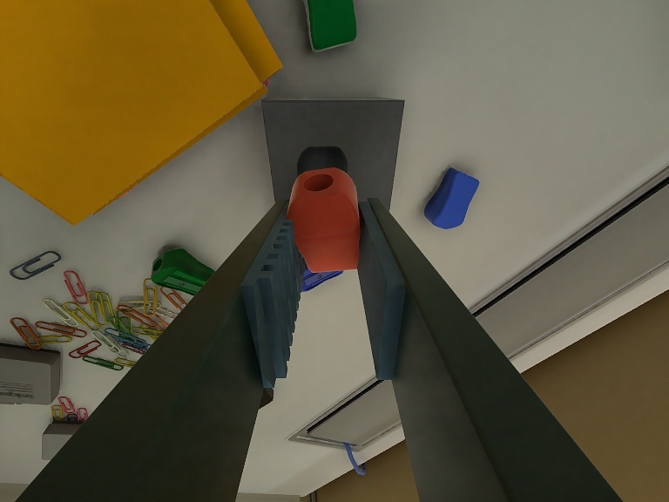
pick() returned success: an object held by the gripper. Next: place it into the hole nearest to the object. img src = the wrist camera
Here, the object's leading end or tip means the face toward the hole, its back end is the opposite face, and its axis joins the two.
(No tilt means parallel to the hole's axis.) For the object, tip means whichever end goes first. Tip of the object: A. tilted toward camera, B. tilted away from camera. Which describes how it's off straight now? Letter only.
A
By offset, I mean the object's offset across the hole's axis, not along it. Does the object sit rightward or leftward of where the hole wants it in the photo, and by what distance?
Leftward, 1 mm
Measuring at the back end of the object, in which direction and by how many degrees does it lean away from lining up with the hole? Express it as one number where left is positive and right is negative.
+13°
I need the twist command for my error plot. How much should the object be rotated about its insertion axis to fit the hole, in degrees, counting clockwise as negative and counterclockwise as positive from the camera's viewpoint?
-10°
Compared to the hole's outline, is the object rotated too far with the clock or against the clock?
against
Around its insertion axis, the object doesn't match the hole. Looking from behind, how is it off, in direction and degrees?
Counter-clockwise by 10°
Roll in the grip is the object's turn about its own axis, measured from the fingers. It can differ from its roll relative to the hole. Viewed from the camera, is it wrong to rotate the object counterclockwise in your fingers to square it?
Yes
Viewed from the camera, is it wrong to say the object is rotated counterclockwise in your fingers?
No
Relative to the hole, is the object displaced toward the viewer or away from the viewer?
Toward the viewer
